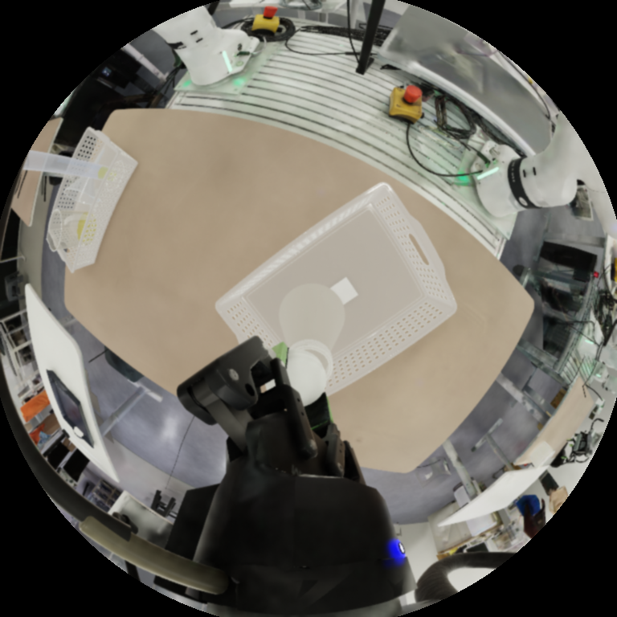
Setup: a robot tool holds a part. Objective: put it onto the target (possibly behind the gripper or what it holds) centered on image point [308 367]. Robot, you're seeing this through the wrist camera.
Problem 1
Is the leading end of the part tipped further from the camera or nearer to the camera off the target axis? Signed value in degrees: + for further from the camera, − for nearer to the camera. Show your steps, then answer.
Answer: Leading end at (294, 376)
10 mm back along its center line: (295, 381)
If it were straight, that would be at (293, 382)
The difference has a component of 1.1 px nearer to the camera
At about 0.94 px/mm, that's 1.1 / 0.94 = 1.2 mm
Its rear end leans asin(1.2 / 10) = 7° that way, so its leading end points further from the camera
Answer: 7
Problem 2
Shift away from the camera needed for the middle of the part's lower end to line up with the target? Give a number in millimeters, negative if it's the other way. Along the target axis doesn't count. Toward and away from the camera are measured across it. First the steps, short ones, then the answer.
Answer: Leading end at (294, 376), target at (308, 367)
Gap along the axis ≈ 8.2 mm
Pushed straight on, it lands at (295, 371)
Its miss has a component of 5.1 px further from the camera
Scale that way ≈ 0.91 px/mm
Offset = 5.1 / 0.91 = 5.6 mm
Answer: -5.6
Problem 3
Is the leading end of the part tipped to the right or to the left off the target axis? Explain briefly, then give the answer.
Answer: Leading end at (294, 376)
10 mm back along its center line: (295, 381)
If it were straight, that would be at (293, 382)
The difference has a component of 1.9 px to the right
At about 1.17 px/mm, that's 1.9 / 1.17 = 1.6 mm
Its rear end leans asin(1.6 / 10) = 9° that way, so its leading end points to the left
Answer: left
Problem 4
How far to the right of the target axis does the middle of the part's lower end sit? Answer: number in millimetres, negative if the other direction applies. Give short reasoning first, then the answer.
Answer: Leading end at (294, 376), target at (308, 367)
Gap along the axis ≈ 8.2 mm
Pushed straight on, it lands at (295, 371)
Its miss has a component of 12.1 px to the left
Scale that way ≈ 1.09 px/mm
Offset = 12.1 / 1.09 = 11.1 mm
Answer: -11.1
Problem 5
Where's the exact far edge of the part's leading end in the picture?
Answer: (292, 400)
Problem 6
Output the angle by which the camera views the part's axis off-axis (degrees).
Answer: 28
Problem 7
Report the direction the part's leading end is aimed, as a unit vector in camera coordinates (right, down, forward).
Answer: [-0.14, -0.17, 0.98]
